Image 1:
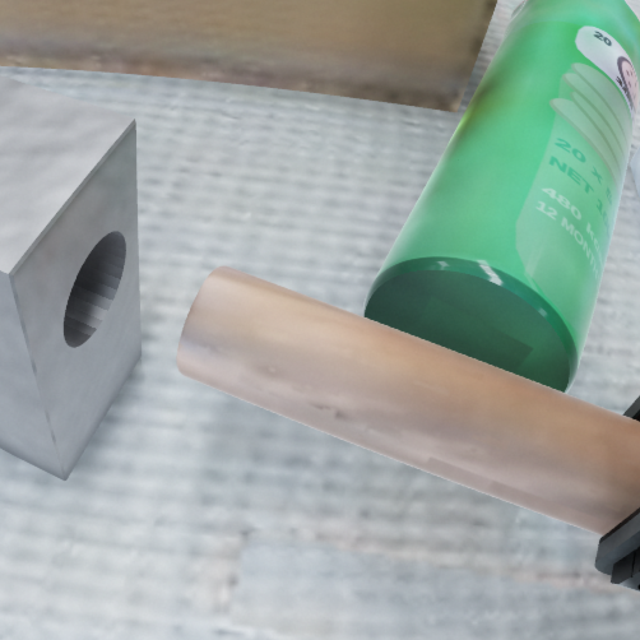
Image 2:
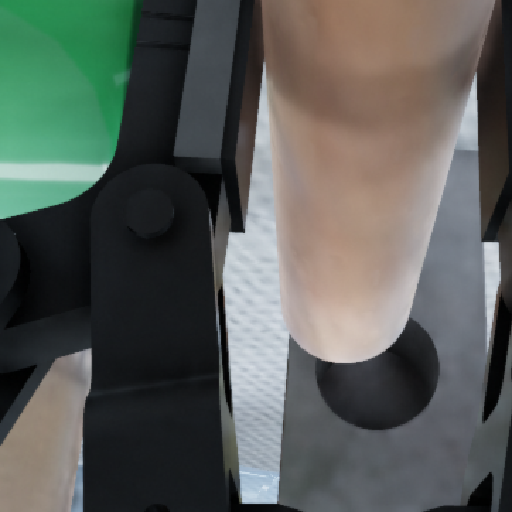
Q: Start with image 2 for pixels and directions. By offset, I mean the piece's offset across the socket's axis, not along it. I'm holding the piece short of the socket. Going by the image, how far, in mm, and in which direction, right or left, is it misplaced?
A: 10 mm, left
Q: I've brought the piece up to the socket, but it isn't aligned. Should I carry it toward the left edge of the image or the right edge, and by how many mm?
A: The right edge, 10 mm
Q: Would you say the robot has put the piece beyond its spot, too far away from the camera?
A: Yes
